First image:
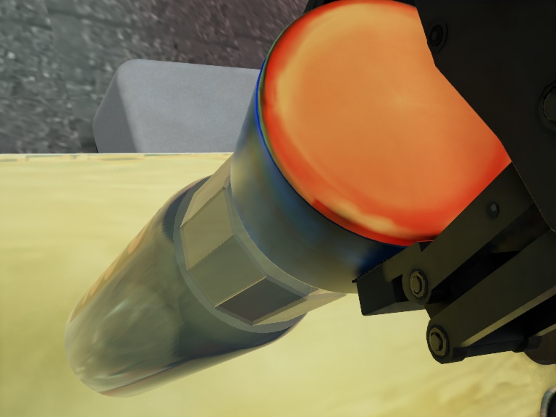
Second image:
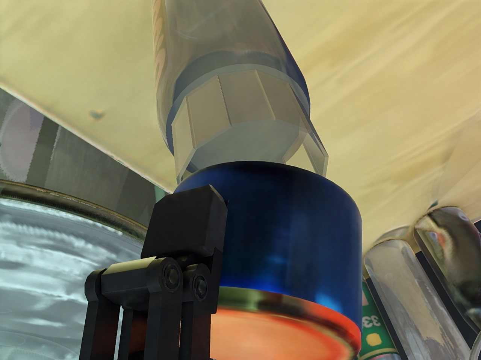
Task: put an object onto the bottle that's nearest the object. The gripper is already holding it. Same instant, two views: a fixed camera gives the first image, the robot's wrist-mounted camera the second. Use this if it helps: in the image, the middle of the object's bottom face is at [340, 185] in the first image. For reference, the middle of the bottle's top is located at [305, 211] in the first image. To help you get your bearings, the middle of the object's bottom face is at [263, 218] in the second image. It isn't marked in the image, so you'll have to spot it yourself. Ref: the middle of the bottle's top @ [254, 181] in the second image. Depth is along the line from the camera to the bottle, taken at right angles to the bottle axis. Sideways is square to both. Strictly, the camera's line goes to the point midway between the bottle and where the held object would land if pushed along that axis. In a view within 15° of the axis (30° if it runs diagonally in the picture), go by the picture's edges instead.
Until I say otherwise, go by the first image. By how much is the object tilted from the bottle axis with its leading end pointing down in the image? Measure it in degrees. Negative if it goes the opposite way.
10

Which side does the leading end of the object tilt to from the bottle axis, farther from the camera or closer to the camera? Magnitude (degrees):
18° farther
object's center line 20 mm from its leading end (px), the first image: [366, 151]
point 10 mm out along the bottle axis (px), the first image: [324, 198]
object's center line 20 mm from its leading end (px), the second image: [257, 274]
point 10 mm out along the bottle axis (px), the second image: [260, 201]
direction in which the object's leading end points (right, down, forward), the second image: [0.14, -0.81, 0.57]
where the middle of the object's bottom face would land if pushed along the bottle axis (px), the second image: [253, 181]
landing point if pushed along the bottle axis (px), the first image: [304, 210]
